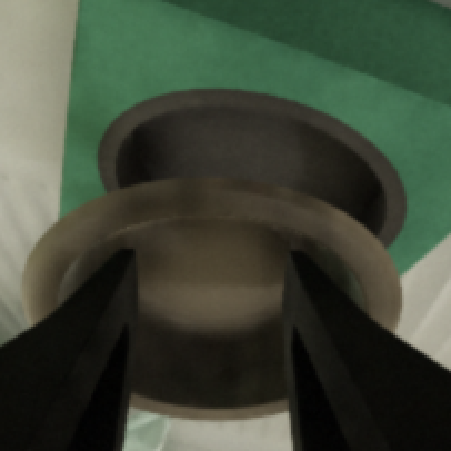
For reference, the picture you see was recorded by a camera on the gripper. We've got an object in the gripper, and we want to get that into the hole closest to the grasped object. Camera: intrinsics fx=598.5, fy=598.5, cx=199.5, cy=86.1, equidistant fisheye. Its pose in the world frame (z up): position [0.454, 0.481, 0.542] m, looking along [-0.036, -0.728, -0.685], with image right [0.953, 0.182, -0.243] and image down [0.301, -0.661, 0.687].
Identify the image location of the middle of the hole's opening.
(247, 202)
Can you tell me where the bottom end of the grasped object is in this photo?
(213, 263)
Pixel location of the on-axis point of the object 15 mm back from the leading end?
(210, 320)
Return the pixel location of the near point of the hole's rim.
(271, 111)
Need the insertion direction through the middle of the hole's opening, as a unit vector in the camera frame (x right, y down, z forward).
[0.24, -0.69, 0.68]
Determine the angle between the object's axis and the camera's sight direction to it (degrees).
46°
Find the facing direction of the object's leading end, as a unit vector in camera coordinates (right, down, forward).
[0.05, -0.48, 0.88]
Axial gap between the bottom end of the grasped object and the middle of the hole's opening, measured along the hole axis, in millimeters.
9.9 mm
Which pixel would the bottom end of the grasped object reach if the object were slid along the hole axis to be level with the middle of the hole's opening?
(224, 223)
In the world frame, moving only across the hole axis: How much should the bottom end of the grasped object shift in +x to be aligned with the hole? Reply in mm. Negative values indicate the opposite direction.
2.6
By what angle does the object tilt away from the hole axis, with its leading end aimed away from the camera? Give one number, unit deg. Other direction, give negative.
18
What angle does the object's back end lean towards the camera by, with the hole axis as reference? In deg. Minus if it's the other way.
18
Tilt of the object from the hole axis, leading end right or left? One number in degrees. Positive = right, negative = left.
-9
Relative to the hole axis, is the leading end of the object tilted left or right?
left
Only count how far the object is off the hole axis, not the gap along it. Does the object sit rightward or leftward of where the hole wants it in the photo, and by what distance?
Leftward, 3.6 mm
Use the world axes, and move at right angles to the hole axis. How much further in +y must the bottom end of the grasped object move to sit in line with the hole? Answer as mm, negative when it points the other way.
9.9
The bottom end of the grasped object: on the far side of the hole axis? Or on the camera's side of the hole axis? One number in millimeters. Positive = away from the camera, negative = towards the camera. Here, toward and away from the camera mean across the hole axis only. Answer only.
9.6
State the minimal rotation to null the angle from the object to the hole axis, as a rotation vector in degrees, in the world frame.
[18, -8, 0]
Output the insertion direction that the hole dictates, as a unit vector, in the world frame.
[0.00, 0.00, -1.00]
